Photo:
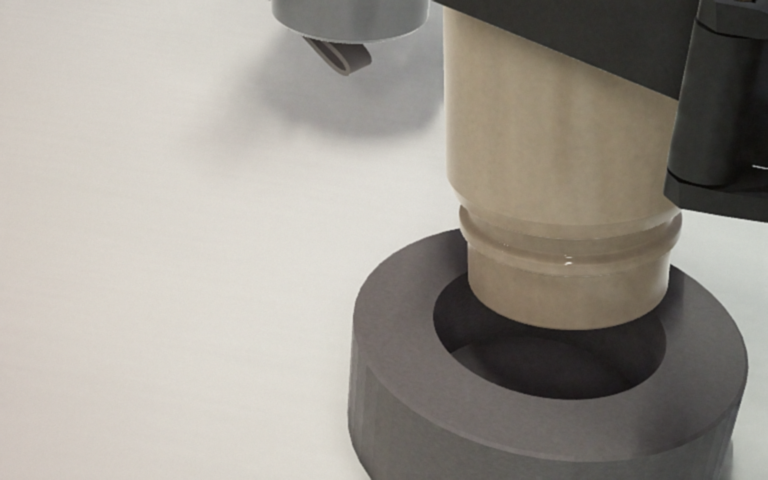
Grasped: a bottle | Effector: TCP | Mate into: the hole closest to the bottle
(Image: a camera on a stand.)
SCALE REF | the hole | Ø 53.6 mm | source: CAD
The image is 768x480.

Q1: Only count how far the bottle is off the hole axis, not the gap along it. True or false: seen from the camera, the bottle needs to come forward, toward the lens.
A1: True

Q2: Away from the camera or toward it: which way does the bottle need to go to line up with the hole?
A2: toward

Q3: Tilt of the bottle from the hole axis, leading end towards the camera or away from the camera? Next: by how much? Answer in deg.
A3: towards, 3°

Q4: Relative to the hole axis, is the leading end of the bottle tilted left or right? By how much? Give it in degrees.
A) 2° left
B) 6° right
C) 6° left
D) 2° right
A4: B

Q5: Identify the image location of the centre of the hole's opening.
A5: (549, 324)

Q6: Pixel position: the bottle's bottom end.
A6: (566, 277)

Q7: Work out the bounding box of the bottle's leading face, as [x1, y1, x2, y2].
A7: [467, 231, 667, 331]

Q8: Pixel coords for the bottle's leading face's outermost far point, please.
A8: (574, 232)

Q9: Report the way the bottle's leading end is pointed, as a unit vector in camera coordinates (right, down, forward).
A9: [0.04, 0.88, 0.47]

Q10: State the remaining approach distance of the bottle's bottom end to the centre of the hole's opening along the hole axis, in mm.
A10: 4 mm

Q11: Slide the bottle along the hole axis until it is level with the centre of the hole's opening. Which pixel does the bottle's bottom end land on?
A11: (564, 292)
